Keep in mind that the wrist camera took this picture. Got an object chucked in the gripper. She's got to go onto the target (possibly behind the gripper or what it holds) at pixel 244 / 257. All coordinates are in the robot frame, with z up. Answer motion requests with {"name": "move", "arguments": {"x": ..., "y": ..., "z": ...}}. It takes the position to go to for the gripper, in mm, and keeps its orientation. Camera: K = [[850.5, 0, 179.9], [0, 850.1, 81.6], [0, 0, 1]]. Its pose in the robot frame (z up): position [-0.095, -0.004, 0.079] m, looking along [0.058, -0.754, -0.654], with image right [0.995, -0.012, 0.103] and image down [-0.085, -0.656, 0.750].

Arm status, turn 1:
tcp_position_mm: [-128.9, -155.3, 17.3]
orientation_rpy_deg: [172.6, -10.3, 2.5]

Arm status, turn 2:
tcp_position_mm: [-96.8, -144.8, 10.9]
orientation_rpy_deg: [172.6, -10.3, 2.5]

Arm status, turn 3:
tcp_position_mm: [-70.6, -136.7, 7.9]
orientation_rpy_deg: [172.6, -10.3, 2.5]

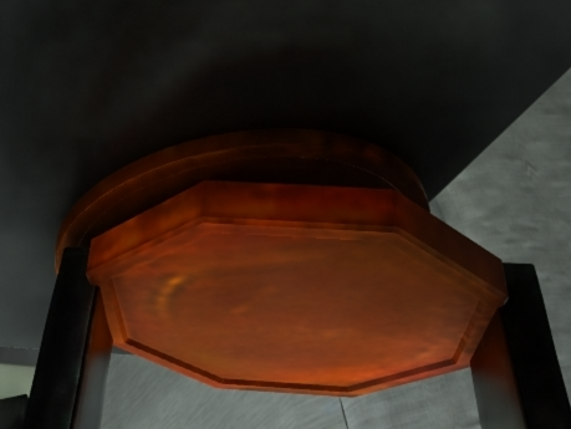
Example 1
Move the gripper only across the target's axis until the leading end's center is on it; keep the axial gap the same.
{"name": "move", "arguments": {"x": -76.8, "y": -142.1, "z": 7.9}}

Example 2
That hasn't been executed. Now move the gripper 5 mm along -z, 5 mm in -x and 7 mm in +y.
{"name": "move", "arguments": {"x": -75.6, "y": -129.7, "z": 2.9}}

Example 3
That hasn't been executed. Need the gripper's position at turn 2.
[-96.8, -144.8, 10.9]
